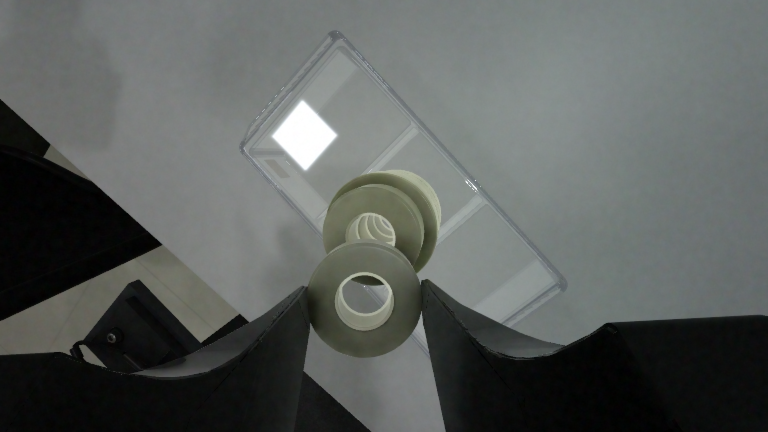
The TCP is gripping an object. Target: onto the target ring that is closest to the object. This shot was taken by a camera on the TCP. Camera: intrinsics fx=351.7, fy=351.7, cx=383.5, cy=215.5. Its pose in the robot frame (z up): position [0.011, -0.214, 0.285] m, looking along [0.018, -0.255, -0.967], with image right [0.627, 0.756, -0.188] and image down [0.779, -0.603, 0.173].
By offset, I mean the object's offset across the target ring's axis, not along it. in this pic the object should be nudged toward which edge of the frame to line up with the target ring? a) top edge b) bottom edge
a

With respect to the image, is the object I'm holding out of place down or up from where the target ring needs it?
down

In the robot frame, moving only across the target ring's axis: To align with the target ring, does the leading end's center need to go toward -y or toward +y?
+y

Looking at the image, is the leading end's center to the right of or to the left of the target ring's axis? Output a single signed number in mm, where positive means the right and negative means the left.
-0.4

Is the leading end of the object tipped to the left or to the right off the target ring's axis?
left

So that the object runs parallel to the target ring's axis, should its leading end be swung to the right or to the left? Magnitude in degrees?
right, 12°

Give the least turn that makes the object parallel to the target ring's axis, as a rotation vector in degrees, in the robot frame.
[14, -2, 0]

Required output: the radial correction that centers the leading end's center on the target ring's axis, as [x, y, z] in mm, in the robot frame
[-17.0, 14.7, 0.0]

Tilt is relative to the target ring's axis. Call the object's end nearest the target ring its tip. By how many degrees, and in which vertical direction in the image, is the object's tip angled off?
8° down

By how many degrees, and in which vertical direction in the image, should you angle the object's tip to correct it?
8° up

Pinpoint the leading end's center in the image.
(365, 290)

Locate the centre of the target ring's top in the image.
(370, 238)

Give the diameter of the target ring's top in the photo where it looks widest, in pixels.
102 px

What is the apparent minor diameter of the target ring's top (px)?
96 px

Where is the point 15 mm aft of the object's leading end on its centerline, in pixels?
(364, 299)

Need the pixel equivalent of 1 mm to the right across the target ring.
2.1

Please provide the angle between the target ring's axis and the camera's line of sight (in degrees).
19°

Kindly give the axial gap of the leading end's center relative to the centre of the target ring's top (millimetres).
7.6 mm

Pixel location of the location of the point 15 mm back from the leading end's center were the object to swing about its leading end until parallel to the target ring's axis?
(357, 303)

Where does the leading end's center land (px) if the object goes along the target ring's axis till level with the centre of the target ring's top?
(369, 284)
